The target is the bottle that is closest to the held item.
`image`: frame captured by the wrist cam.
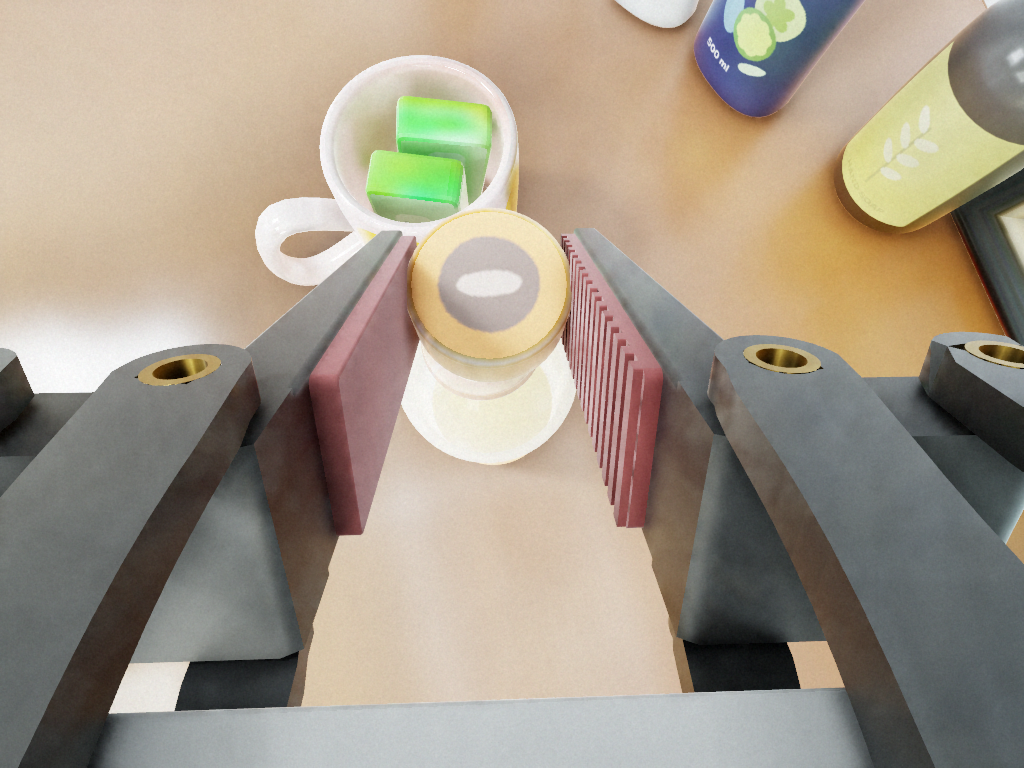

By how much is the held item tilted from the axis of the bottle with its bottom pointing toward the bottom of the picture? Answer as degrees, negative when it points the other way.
+2
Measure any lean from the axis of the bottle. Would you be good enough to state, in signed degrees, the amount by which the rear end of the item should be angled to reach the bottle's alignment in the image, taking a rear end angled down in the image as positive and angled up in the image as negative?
+2°
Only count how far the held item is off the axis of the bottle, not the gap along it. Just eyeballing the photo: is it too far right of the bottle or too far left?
It's too far right.
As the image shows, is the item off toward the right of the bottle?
Yes
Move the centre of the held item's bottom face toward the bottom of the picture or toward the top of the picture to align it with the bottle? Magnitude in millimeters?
up, 3 mm
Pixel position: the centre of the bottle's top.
[481, 335]
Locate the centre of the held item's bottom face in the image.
[490, 307]
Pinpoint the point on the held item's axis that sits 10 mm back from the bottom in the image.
[489, 290]
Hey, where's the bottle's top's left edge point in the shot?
[420, 334]
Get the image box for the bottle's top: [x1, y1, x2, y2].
[421, 277, 541, 394]
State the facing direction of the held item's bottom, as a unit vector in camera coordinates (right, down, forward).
[-0.03, 0.20, 0.98]
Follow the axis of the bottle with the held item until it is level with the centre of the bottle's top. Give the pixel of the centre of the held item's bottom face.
[493, 345]
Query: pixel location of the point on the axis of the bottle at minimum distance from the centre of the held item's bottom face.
[474, 293]
